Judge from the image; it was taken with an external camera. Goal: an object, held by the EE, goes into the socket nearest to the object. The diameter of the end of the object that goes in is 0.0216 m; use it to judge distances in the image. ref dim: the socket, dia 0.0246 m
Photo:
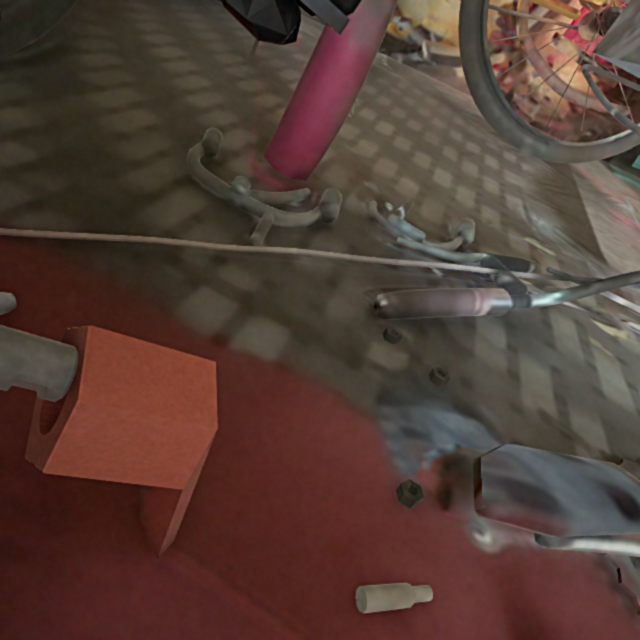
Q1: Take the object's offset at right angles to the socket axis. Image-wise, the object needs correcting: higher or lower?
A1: Lower

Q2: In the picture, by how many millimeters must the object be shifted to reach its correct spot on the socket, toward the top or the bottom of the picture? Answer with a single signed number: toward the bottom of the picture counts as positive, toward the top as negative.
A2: +6.1 mm

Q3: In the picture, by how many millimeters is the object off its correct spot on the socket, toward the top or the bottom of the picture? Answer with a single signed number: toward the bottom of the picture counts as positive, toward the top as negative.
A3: -6.1 mm

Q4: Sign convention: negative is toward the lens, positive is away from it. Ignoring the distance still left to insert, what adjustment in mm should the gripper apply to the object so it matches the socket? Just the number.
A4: 8.8

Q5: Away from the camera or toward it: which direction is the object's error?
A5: Toward the camera.

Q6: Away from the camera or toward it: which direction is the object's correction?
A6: Away from the camera.
